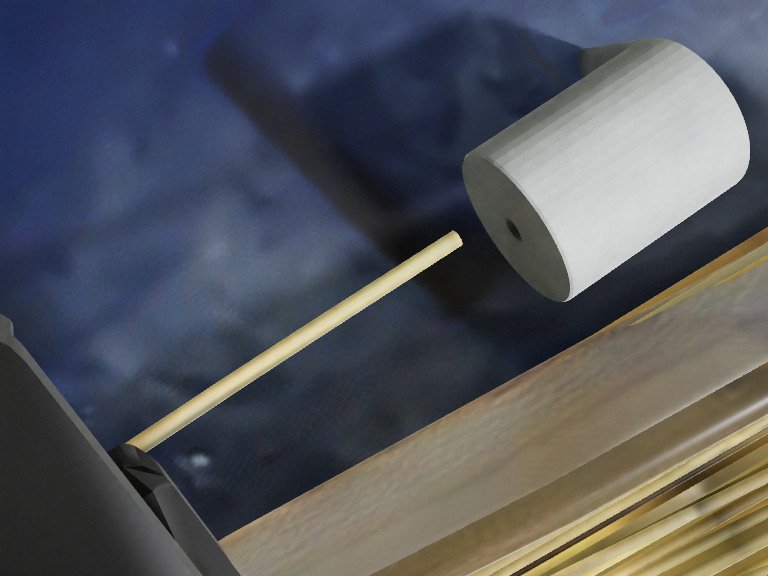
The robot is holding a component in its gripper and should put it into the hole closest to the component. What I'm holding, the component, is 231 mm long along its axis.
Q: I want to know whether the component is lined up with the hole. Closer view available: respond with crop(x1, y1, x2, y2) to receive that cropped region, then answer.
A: crop(350, 100, 590, 340)
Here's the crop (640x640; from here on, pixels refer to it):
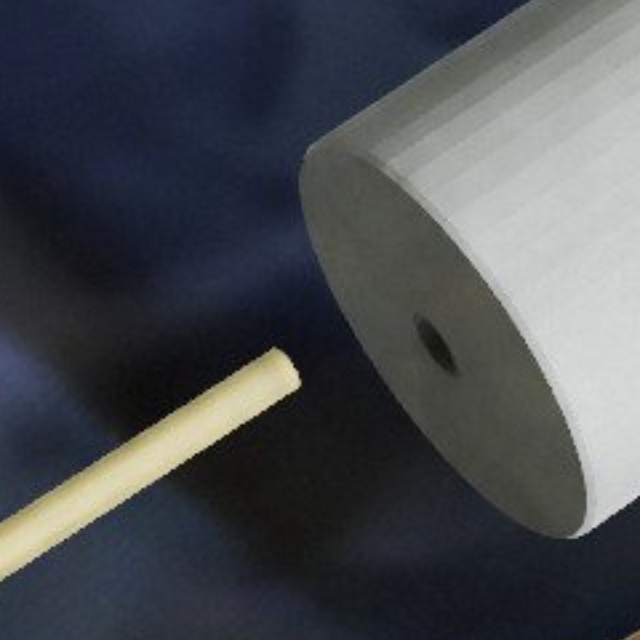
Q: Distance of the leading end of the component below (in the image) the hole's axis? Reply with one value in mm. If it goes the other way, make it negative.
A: -6
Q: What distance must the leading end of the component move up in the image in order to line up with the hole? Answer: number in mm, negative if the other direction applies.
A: -6
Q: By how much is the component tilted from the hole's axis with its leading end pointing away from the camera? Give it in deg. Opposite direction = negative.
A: +5
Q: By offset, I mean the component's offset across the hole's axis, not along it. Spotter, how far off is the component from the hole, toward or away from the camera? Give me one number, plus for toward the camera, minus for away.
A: +3 mm
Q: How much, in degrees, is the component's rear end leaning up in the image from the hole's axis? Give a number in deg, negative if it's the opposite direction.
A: 0
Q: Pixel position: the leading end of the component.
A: (286, 367)
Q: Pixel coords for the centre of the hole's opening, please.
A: (436, 346)
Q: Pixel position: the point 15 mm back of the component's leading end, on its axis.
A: (139, 465)
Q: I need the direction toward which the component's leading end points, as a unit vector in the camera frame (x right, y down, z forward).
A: [0.82, -0.54, 0.20]
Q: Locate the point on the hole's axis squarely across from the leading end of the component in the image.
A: (315, 427)
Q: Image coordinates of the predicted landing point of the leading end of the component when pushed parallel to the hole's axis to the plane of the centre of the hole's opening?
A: (409, 285)
